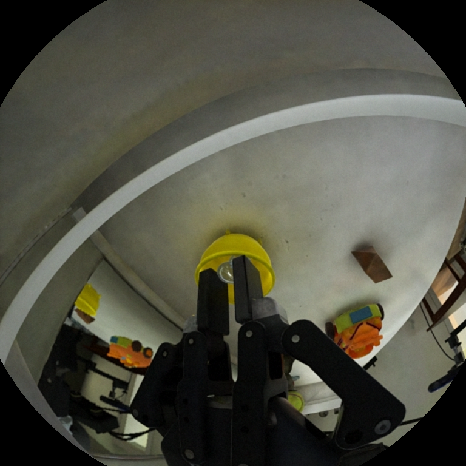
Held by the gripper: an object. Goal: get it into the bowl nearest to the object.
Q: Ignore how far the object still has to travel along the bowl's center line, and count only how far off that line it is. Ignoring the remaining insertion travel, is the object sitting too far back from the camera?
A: No.
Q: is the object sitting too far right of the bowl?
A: no
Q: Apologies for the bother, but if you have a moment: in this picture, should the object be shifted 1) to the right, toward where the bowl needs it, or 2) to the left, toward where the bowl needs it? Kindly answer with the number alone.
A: 1
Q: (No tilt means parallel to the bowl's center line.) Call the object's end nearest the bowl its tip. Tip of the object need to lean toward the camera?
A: No
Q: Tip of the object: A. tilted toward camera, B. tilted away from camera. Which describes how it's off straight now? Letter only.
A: A
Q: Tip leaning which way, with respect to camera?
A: Toward the camera.
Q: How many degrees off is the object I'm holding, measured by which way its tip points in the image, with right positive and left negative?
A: -4°
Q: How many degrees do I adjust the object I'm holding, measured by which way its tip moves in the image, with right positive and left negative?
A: 4°
